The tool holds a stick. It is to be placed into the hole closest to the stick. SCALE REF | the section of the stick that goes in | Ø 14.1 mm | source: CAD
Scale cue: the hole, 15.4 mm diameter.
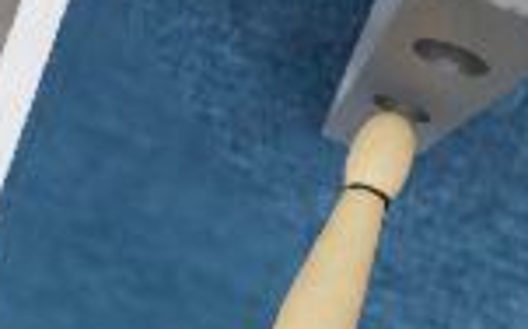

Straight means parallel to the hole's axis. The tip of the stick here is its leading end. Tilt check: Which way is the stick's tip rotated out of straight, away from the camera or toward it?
The tip is rotated 15° away from the camera.
